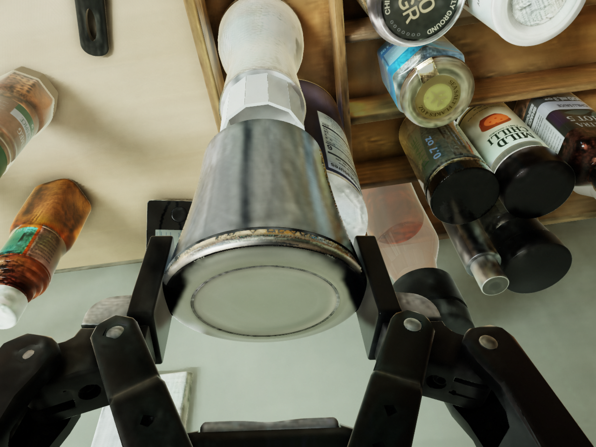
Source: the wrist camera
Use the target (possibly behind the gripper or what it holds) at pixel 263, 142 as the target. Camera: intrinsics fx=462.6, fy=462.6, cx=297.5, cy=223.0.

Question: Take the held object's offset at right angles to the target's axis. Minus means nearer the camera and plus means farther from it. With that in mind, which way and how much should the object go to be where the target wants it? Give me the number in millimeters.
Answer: +11 mm

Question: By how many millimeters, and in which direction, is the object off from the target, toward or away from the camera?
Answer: 11 mm toward the camera

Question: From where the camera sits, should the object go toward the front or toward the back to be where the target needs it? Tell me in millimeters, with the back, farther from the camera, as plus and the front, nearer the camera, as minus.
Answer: +11 mm

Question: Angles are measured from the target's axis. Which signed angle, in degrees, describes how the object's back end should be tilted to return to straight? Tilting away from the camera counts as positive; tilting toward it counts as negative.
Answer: -13.7°
